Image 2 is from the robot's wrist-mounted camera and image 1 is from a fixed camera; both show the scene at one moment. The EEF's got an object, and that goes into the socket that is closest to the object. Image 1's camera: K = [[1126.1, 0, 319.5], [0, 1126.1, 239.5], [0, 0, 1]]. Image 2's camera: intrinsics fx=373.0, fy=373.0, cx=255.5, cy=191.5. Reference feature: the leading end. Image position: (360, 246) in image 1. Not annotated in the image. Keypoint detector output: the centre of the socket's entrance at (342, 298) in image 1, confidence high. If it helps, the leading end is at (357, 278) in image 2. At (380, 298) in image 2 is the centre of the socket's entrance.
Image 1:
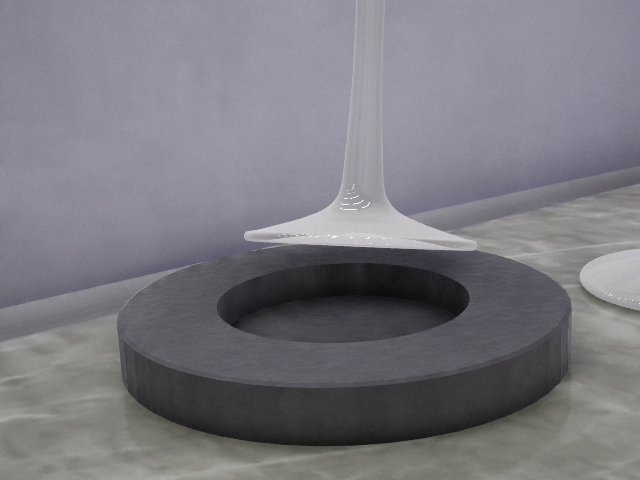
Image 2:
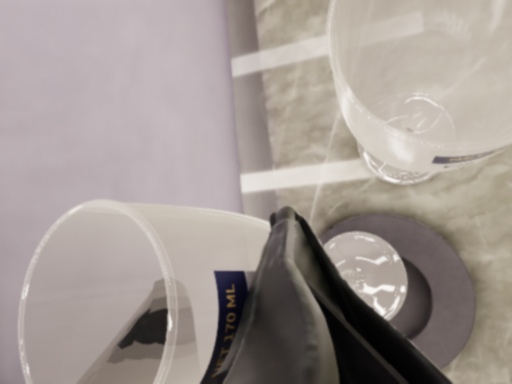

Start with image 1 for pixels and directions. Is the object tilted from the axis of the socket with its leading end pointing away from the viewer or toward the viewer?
toward
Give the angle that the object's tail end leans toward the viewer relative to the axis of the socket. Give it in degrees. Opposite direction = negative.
-15
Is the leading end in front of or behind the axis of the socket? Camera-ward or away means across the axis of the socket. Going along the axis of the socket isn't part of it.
behind
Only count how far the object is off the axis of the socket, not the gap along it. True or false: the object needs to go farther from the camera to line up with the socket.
False
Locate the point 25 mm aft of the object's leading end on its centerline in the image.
(364, 158)
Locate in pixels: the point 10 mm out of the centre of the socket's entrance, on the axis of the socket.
(341, 263)
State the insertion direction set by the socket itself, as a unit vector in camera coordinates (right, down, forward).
[0.04, 0.96, 0.26]
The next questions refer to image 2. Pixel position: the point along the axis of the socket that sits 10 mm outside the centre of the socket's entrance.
(380, 303)
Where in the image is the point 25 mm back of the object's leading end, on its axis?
(347, 279)
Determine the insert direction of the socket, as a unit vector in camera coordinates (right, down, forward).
[0.33, -0.04, 0.94]
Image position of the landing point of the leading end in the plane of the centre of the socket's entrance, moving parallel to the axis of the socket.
(358, 275)
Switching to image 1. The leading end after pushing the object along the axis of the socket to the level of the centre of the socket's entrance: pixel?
(361, 275)
